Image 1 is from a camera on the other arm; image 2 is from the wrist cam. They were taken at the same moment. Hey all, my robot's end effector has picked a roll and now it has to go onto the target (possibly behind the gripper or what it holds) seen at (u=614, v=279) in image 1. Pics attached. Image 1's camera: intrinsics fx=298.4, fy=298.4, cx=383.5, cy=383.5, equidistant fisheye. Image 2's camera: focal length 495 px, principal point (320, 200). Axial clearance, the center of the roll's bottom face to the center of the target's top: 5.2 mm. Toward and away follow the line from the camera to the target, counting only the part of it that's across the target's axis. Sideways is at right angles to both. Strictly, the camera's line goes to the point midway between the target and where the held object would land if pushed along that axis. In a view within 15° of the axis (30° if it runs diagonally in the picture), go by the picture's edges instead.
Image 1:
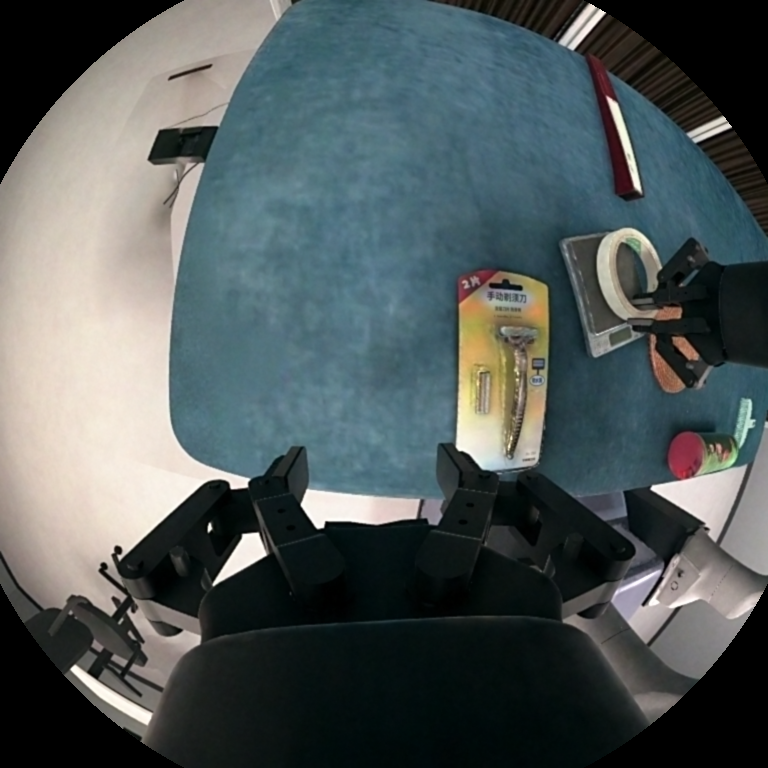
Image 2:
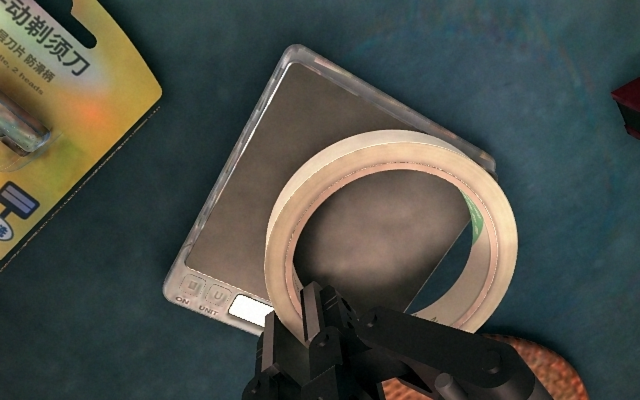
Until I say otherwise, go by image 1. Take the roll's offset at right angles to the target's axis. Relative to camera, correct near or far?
Near
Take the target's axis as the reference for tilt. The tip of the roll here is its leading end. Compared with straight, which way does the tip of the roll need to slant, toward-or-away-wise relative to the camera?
Toward the camera
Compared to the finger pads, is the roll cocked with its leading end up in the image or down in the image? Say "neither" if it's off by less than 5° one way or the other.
neither
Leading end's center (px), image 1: (627, 275)
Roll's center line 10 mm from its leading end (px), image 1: (633, 274)
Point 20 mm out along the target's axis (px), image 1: (627, 277)
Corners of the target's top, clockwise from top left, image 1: (569, 240), (626, 232), (648, 314), (595, 336)
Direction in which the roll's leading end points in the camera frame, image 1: [-0.02, -0.17, 0.99]
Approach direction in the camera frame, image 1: [-0.06, -0.15, 0.99]
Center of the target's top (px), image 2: (341, 221)
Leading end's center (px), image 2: (383, 243)
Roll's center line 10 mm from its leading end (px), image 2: (387, 254)
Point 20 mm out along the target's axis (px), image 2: (349, 243)
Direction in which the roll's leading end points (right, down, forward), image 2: [-0.07, -0.36, 0.93]
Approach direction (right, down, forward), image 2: [-0.11, -0.38, 0.92]
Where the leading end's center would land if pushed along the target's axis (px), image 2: (380, 238)
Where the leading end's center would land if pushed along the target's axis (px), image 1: (623, 276)
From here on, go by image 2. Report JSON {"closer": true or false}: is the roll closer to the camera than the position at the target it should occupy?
{"closer": false}
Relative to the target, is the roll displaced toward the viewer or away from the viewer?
Away from the viewer
